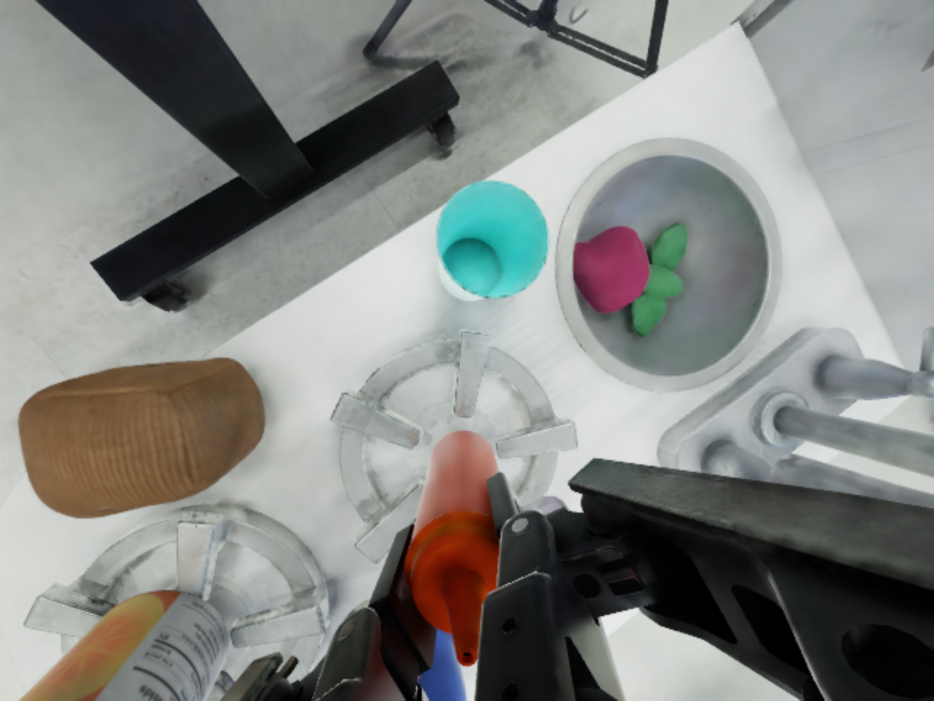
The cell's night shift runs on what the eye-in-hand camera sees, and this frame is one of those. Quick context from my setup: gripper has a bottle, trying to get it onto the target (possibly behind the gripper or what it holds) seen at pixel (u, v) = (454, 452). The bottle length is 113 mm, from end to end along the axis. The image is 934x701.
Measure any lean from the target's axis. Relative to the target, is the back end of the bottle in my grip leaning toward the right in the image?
No
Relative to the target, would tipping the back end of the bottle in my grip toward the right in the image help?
Yes
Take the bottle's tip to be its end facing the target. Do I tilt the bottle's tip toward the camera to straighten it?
Yes.
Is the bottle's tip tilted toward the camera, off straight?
No.
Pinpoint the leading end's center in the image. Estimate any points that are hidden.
x=462, y=462
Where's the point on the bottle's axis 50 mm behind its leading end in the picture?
x=463, y=509
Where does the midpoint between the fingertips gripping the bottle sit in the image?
x=463, y=523
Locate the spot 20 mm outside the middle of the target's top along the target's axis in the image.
x=458, y=465
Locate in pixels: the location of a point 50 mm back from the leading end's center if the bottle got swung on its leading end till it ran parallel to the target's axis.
x=478, y=510
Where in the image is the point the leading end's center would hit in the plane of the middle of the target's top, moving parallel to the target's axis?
x=459, y=452
